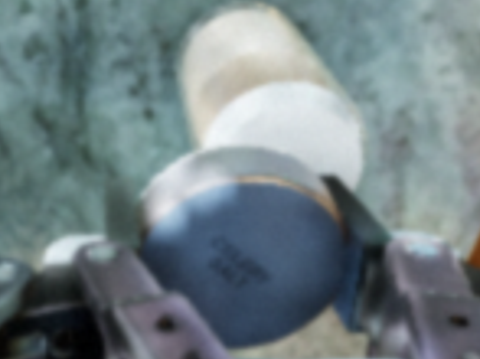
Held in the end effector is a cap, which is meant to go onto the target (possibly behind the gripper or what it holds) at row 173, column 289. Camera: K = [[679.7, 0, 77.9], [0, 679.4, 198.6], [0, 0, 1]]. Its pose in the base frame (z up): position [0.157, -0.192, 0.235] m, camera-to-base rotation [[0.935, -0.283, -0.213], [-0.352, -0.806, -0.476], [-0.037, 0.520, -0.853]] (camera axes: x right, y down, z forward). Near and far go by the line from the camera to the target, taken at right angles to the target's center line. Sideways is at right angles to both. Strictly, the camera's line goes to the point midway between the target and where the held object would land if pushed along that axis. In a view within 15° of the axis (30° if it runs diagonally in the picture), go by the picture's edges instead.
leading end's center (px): (229, 233)
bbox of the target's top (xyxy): [208, 100, 371, 239]
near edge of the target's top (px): (266, 105)
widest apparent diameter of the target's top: 165 px
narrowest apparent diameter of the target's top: 133 px
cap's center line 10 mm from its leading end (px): (237, 258)
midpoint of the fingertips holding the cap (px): (216, 209)
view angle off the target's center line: 32°
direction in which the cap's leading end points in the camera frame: [0.03, -0.49, 0.87]
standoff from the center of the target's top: 22.6 mm
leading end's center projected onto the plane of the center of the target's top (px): (216, 183)
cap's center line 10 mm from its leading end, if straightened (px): (236, 259)
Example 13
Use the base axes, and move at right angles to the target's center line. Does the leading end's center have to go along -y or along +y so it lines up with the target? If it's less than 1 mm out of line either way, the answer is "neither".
-y
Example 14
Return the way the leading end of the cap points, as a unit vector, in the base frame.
[-0.02, -0.03, -1.00]
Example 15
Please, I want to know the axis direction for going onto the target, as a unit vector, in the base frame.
[0.00, 0.00, -1.00]
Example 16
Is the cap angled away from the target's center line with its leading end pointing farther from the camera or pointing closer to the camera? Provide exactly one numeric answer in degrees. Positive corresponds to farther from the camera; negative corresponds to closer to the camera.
2
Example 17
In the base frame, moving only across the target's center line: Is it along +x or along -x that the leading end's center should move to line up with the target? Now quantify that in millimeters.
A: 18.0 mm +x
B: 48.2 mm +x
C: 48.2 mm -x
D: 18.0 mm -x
A
